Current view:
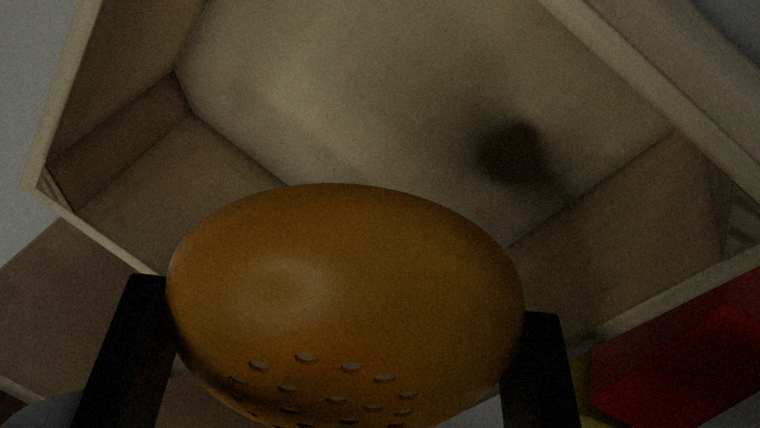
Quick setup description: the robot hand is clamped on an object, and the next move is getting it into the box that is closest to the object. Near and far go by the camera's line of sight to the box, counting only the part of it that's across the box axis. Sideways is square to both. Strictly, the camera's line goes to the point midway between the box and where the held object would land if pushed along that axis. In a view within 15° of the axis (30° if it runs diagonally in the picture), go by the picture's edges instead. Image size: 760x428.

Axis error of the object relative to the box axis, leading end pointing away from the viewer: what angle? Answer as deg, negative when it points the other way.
-1
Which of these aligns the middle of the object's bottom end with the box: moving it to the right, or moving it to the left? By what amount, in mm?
left, 14.0 mm
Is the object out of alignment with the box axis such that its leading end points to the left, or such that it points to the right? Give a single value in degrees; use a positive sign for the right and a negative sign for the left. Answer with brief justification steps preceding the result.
Leading end at [346, 309]
20 mm back along its center line: [337, 397]
If it were straight, that would be at [309, 386]
The difference has a component of 30.8 px to the right
At about 5.38 px/mm, that's 30.8 / 5.38 = 5.7 mm
Its back end leans asin(5.7 / 20) = 17° that way, so its leading end points to the left
Answer: -17
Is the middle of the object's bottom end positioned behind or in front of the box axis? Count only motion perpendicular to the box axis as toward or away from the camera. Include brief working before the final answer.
Leading end at [346, 309], box at [329, 203]
Gap along the axis ≈ 17.1 mm
Pushed straight in, it lands at [371, 256]
Its miss has a component of 26.6 px away from the viewer
Scale that way ≈ 3.17 px/mm
Offset = 26.6 / 3.17 = 8.4 mm
Answer: behind
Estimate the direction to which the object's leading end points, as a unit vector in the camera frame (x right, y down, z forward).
[0.04, -0.71, 0.70]
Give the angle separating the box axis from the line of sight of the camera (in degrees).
43 degrees
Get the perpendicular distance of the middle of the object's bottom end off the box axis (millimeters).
16.3 mm
